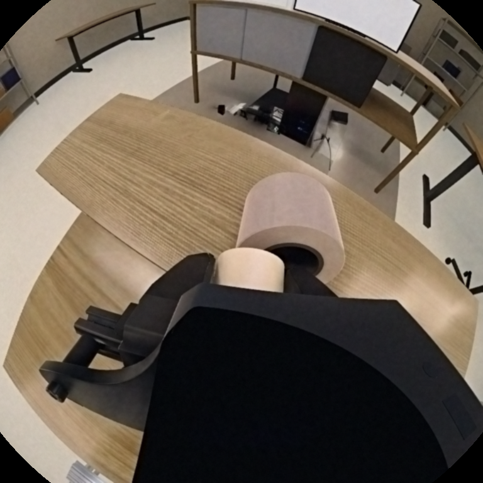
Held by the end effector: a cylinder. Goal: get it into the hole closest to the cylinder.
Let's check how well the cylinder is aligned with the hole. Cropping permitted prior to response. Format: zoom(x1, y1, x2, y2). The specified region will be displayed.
zoom(120, 120, 380, 380)
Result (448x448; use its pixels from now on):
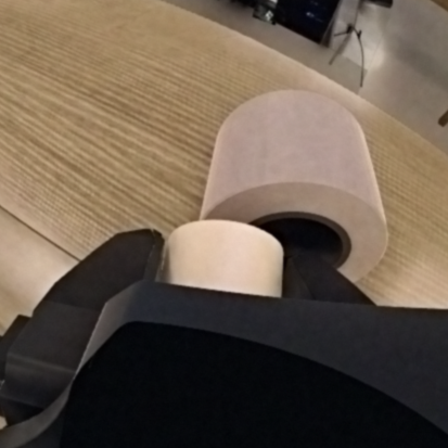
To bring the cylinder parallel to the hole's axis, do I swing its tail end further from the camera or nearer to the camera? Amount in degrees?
9 degrees nearer
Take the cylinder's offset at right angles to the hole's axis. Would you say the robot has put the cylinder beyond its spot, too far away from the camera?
No
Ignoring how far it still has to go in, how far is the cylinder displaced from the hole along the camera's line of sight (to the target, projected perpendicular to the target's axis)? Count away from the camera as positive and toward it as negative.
-13.2 mm
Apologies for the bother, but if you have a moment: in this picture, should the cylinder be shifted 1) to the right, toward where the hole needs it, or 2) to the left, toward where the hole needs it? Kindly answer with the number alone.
1
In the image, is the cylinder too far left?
Yes
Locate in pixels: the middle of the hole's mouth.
[292, 251]
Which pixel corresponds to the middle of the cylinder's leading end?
[225, 248]
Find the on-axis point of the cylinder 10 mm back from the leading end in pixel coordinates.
[220, 285]
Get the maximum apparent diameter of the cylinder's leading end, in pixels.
115
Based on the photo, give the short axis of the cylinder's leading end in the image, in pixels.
52
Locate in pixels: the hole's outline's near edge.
[298, 217]
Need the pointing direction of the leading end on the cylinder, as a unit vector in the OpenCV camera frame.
[0.13, -0.84, 0.53]
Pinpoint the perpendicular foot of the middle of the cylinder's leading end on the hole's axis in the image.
[292, 280]
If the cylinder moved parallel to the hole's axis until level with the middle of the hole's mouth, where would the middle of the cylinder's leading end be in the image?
[229, 218]
